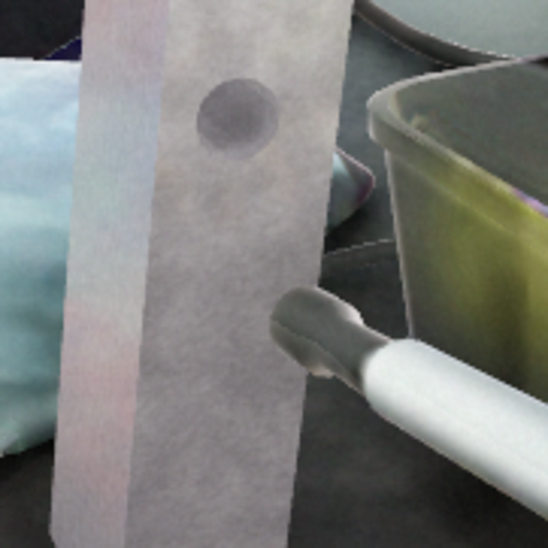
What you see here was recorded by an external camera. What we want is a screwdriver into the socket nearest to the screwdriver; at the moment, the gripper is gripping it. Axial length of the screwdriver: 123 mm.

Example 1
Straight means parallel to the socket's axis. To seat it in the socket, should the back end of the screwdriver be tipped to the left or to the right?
left
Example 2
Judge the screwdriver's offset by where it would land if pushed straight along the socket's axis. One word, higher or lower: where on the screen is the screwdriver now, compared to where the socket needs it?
lower
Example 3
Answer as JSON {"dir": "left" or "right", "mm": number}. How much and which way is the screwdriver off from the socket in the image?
{"dir": "left", "mm": 5}
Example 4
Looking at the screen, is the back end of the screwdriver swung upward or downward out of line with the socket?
upward
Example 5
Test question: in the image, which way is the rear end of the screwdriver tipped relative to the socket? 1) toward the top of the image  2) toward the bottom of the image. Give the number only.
1
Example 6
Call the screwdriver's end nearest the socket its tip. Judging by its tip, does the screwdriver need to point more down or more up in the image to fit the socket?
up
